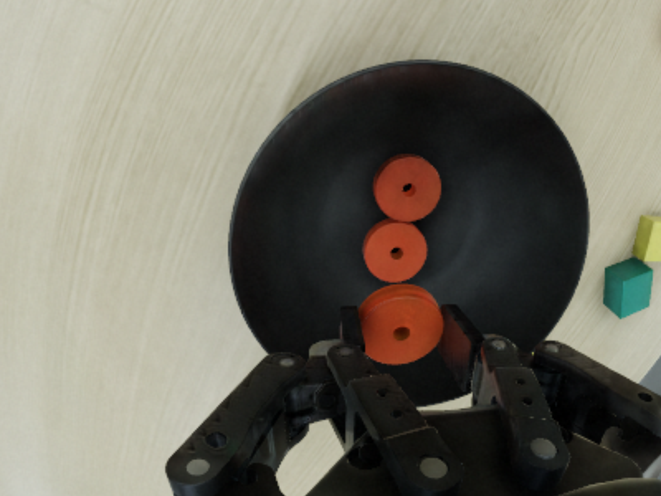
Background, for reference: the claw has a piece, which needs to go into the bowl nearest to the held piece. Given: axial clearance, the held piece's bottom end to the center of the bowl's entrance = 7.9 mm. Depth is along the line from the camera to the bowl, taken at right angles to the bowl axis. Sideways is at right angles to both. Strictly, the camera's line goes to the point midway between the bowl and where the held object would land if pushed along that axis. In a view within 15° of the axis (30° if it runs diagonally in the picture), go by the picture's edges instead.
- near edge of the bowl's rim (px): (341,82)
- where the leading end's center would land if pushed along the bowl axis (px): (394,309)
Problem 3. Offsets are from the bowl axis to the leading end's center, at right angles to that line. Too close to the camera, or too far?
Too far.
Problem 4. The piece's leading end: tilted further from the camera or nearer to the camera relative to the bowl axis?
nearer
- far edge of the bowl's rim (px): (477,389)
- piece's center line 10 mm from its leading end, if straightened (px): (401,331)
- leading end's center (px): (397,318)
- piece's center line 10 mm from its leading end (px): (401,333)
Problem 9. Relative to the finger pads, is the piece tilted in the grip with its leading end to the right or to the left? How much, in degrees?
0°
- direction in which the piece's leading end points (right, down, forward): [-0.06, -0.52, 0.85]
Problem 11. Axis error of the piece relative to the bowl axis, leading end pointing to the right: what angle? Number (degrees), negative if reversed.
3
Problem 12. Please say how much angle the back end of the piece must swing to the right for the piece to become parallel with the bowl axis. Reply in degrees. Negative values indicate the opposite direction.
3
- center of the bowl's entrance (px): (427,264)
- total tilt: 5°
